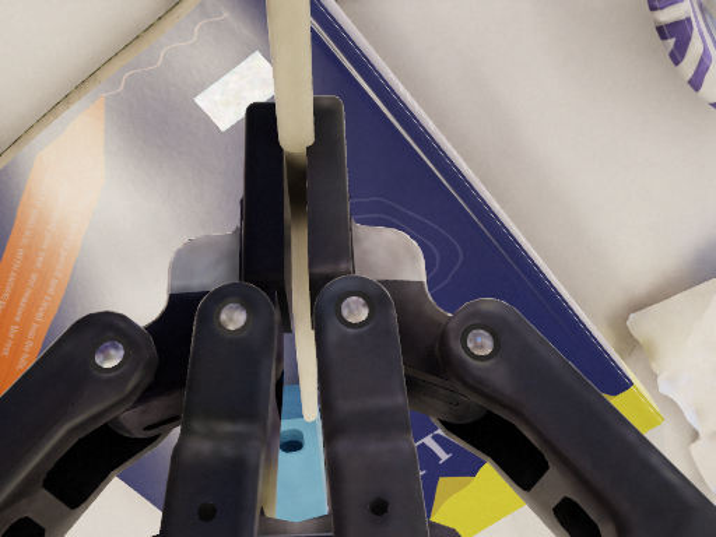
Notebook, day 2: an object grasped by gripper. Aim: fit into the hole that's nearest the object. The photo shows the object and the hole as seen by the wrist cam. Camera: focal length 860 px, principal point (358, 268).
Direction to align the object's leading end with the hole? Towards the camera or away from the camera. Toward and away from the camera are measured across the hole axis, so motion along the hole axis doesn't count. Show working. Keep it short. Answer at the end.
Leading end at (310, 417), hole at (291, 440)
Gap along the axis ≈ 16.7 mm
Pushed straight in, it lands at (310, 432)
Its miss has a component of 7.0 px away from the camera
Scale that way ≈ 2.94 px/mm
Offset = 7.0 / 2.94 = 2.4 mm
So: towards
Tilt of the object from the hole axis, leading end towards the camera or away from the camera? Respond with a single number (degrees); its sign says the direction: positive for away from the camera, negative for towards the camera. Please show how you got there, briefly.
If it were straight, the object would be seen about 18° from end-on
It's seen about 19° from end-on
Its back end leans 19 - 18 = 1° away from the camera, so its leading end points towards the camera
So: -1
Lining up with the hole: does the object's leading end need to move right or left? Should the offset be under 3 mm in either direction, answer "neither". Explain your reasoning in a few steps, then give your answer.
Leading end at (310, 417), hole at (291, 440)
Gap along the axis ≈ 16.7 mm
Pushed straight in, it lands at (310, 432)
Its miss has a component of 19.0 px right
Scale that way ≈ 3.02 px/mm
Offset = 19.0 / 3.02 = 6.3 mm
So: left
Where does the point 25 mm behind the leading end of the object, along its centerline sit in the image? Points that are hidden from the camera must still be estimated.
(308, 388)
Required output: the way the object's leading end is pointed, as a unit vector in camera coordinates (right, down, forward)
[-0.03, 0.49, 0.87]
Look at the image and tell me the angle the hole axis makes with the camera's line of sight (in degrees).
16
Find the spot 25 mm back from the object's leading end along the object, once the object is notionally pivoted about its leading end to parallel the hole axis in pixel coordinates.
(310, 390)
